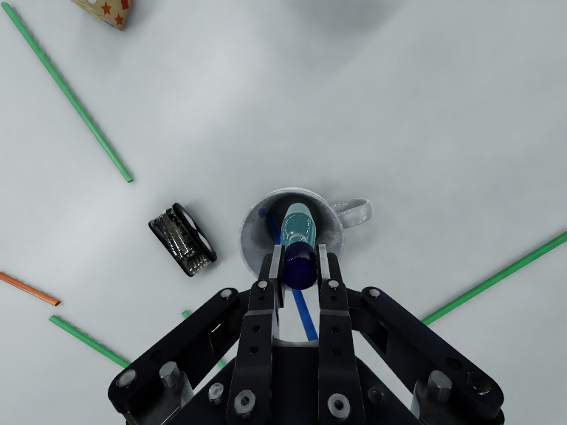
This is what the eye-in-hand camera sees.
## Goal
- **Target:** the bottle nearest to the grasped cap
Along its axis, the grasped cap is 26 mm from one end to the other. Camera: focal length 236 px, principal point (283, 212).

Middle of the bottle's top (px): (298, 241)
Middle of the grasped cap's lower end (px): (299, 255)
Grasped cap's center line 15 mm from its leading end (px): (299, 265)
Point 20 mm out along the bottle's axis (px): (297, 248)
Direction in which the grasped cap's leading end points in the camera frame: [0.09, -0.27, 0.96]
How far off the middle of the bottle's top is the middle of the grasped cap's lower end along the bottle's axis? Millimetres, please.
Can't tell exactly at this size: about 15 to 37 mm. A closer look would settle it.
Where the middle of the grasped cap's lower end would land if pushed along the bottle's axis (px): (300, 242)
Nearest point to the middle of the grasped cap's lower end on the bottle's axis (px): (297, 254)
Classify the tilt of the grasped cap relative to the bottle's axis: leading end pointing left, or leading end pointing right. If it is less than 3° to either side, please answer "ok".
ok
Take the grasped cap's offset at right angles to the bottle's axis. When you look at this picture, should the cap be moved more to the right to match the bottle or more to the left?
left
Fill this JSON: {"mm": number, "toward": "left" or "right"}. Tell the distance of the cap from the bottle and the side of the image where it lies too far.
{"mm": 2, "toward": "right"}
